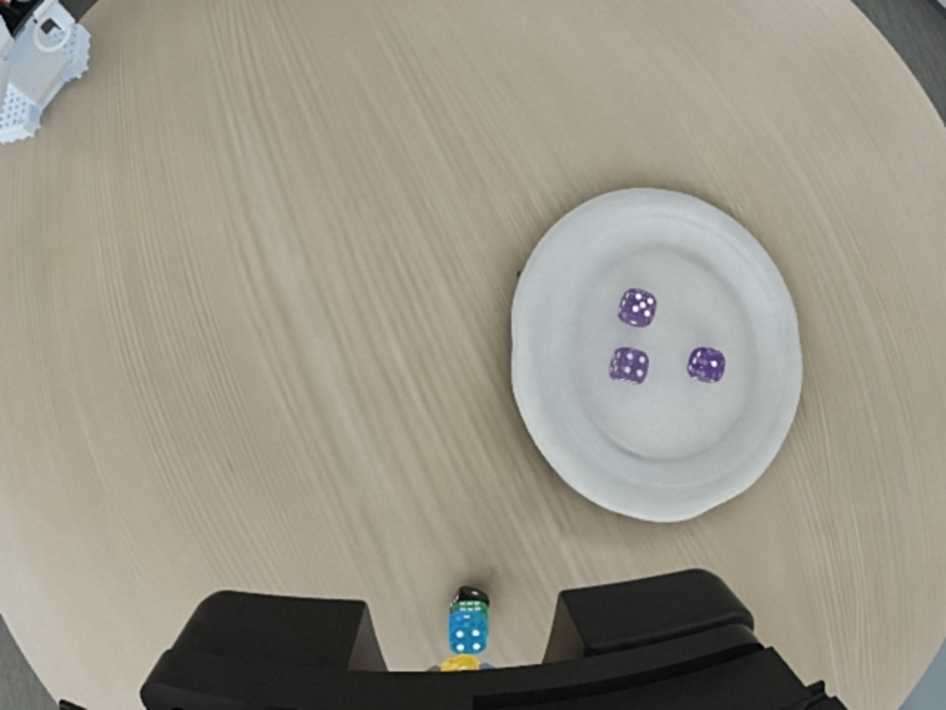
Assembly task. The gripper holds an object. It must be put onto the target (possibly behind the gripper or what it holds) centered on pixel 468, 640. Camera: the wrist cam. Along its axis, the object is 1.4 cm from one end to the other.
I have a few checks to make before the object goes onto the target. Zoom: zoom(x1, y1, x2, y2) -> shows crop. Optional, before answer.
zoom(380, 560, 530, 710)
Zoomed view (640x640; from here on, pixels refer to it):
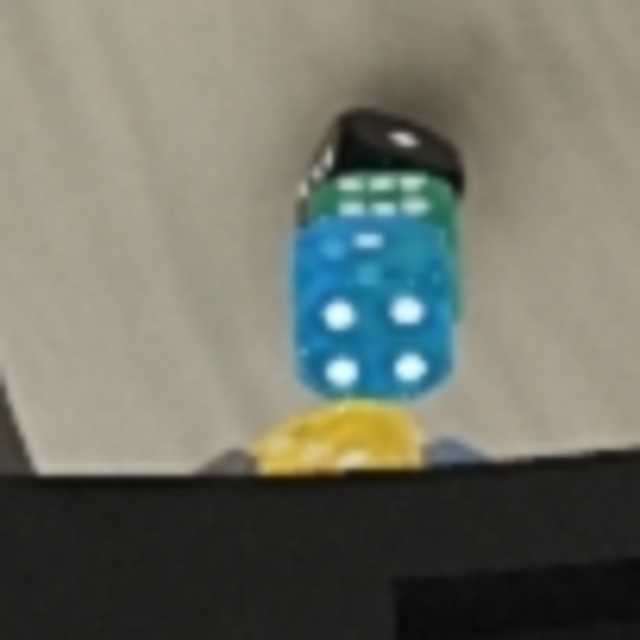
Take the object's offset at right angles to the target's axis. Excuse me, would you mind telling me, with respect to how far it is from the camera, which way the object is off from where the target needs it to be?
Too far from the camera
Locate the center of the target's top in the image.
[375, 342]
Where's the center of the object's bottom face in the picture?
[349, 471]
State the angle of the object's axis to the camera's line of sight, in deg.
33
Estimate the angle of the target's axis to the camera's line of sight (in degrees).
29
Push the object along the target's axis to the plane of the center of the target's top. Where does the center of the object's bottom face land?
[343, 381]
